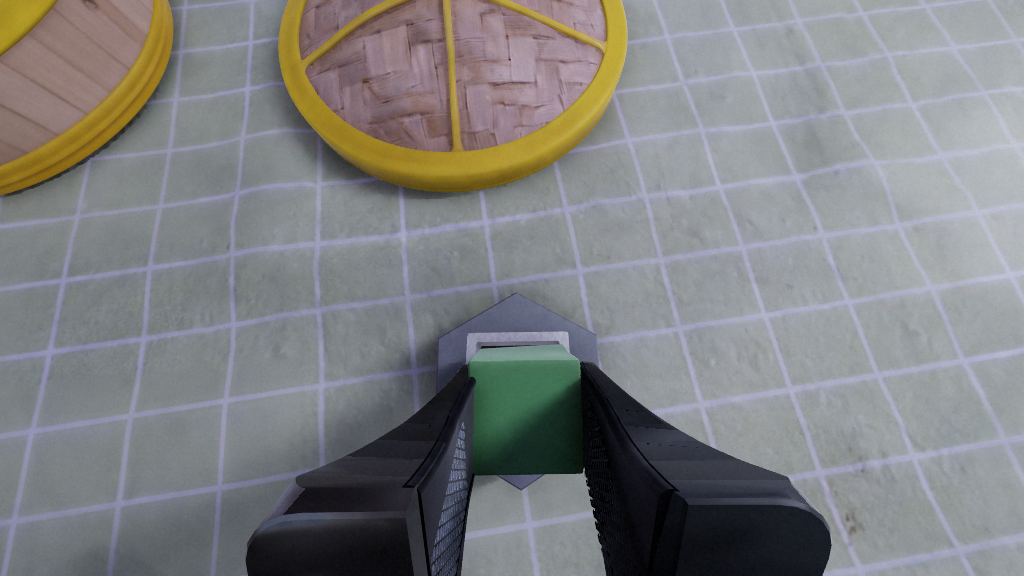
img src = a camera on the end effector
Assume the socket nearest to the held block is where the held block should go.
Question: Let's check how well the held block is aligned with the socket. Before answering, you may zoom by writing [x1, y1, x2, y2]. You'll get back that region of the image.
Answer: [400, 280, 610, 490]
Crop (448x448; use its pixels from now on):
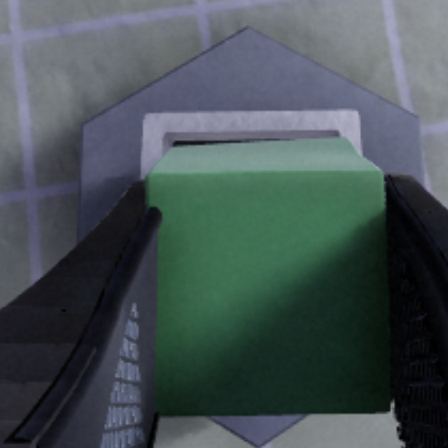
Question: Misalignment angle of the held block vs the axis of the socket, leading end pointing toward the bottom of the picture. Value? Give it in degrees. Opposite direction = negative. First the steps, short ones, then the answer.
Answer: Leading end at x=262, y=231
30 mm back along its center line: x=267, y=282
If it were straight, that would be at x=269, y=239
The difference has a component of 43.2 px toward the bottom of the picture
At about 7.08 px/mm, that's 43.2 / 7.08 = 6.1 mm
Its tail end leans asin(6.1 / 30) = 12° that way, so its leading end points toward the top of the picture
Answer: -12
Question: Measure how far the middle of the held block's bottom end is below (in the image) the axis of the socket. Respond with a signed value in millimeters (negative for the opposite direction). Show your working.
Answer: Leading end at x=262, y=231, socket at x=253, y=222
Gap along the axis ≈ 6.6 mm
Pushed straight in, it lands at x=261, y=229
Its miss has a component of 7.4 px toward the bottom of the picture
Scale that way ≈ 5.22 px/mm
Offset = 7.4 / 5.22 = 1.4 mm
Answer: +1.4
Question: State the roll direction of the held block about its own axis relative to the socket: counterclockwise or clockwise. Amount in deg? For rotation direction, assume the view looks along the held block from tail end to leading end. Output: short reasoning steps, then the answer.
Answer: Across its leading end, its midline runs from x=170, y=235 to x=355, y=226
Matched to the socket, that would run from x=170, y=232 to x=355, y=229
So it's rolled about 2° counterclockwise
Answer: 2° counterclockwise
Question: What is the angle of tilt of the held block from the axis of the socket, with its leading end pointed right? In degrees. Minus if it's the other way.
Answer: +1
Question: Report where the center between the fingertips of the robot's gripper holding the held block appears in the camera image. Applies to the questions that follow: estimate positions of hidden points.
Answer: x=264, y=224
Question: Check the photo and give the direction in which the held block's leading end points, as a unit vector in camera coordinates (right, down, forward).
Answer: [0.01, 0.05, 1.00]
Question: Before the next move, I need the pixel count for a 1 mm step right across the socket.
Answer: 5.0
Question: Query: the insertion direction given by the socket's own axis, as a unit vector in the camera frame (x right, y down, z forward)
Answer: [0.00, 0.25, 0.97]
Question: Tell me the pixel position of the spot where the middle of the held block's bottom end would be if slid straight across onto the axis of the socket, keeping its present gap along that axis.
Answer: x=253, y=223
